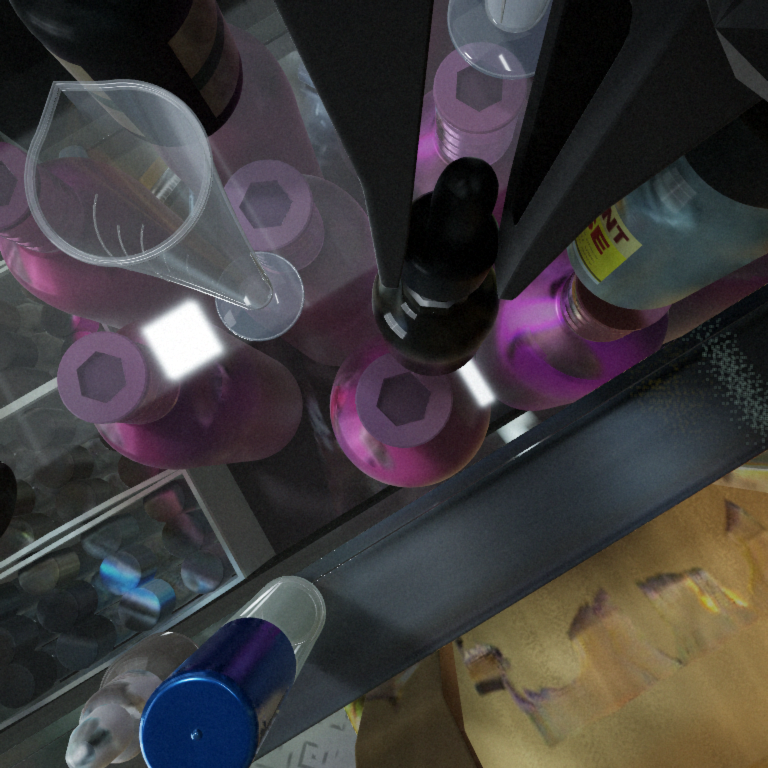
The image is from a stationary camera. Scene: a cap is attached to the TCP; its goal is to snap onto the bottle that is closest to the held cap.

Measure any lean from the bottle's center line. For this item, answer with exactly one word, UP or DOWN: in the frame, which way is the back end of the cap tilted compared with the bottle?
UP
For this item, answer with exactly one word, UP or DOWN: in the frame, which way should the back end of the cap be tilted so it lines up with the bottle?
DOWN
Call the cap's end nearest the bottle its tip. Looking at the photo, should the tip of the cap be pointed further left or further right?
It should be pointed further right.
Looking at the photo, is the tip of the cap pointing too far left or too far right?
It's pointing too far left.
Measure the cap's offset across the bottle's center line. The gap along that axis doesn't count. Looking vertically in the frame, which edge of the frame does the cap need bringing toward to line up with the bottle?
The bottom edge
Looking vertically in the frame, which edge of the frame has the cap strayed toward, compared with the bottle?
The top edge
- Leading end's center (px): x=441, y=257
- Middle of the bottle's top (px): x=437, y=274
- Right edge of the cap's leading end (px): x=488, y=260
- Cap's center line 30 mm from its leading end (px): x=467, y=188
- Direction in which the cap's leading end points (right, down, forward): [-0.08, 0.25, 0.97]
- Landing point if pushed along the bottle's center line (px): x=440, y=265
